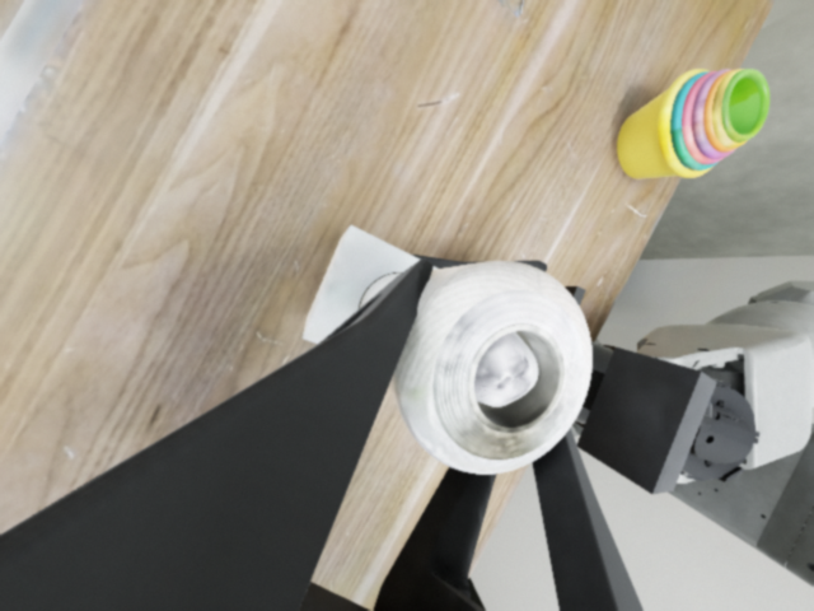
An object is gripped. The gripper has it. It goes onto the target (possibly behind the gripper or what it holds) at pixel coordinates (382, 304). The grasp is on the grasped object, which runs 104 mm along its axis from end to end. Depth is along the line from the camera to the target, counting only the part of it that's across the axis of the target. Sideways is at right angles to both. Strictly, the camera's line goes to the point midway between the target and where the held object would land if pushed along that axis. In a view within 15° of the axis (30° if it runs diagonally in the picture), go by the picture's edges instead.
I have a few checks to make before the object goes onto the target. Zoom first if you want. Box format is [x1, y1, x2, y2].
[170, 50, 620, 500]
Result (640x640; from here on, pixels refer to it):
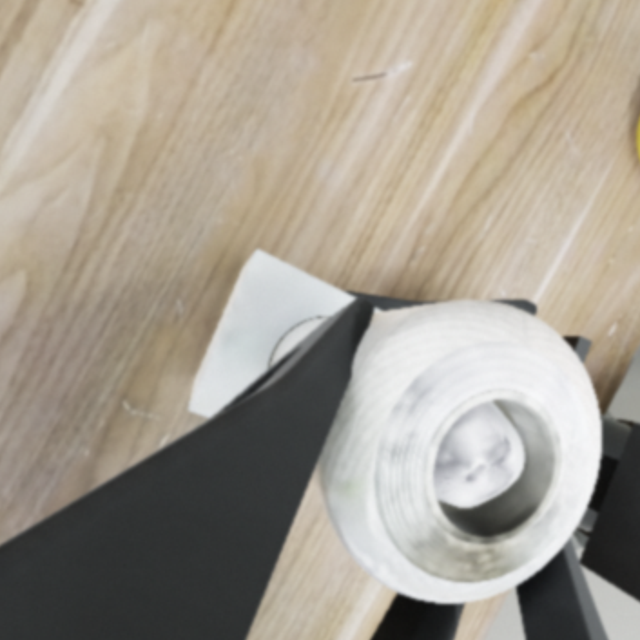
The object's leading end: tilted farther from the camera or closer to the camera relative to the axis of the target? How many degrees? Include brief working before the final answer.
If it were straight, the object would be seen about 19° from end-on
It's seen about 15° from end-on
Its rear end leans 19 - 15 = 4° closer to the camera, so its leading end points farther from the camera
Answer: farther, 4°
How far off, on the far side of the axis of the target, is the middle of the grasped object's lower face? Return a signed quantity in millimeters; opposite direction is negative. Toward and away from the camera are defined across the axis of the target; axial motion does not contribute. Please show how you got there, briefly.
Leading end at (327, 376), target at (301, 362)
Gap along the axis ≈ 2.7 mm
Pushed straight on, it lands at (325, 375)
Its miss has a component of 26.8 px farther from the camera
Scale that way ≈ 2.39 px/mm
Offset = 26.8 / 2.39 = 11.2 mm
Answer: 11.2
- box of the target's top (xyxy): [186, 247, 402, 462]
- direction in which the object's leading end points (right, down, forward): [-0.26, -0.10, 0.96]
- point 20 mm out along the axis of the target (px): (314, 369)
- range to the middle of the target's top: 15.5 cm
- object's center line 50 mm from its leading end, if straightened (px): (377, 405)
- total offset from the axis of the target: 11.2 mm
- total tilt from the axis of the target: 4°
